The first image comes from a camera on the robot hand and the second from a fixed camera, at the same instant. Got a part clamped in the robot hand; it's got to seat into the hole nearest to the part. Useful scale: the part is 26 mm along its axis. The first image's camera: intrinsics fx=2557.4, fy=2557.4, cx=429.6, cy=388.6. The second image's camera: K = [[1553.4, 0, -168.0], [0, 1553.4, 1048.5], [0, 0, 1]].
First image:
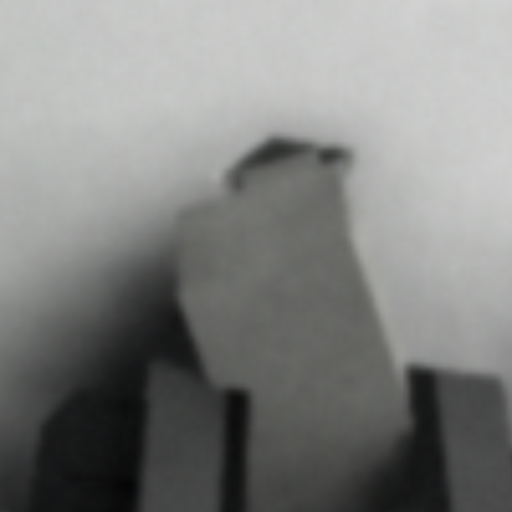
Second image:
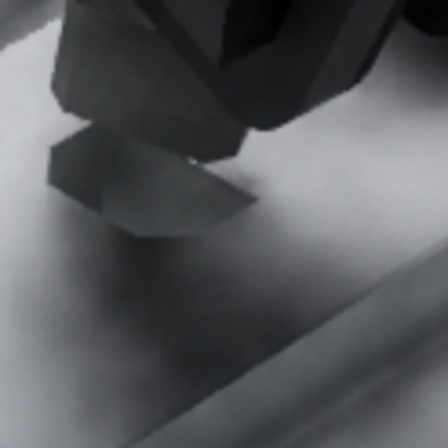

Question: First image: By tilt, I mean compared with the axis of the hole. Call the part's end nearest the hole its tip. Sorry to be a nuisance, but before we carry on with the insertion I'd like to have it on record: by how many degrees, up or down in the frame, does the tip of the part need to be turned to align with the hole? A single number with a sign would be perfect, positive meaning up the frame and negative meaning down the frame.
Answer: -12.7°

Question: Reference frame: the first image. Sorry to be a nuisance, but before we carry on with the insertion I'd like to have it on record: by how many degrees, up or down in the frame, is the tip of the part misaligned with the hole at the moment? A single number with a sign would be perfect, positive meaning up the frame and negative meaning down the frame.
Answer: +12.7°

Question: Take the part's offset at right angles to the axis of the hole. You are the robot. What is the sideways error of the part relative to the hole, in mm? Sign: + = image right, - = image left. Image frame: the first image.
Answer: +2.2 mm

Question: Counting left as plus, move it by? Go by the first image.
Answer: 2.2 mm

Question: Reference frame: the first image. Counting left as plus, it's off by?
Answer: -2.2 mm
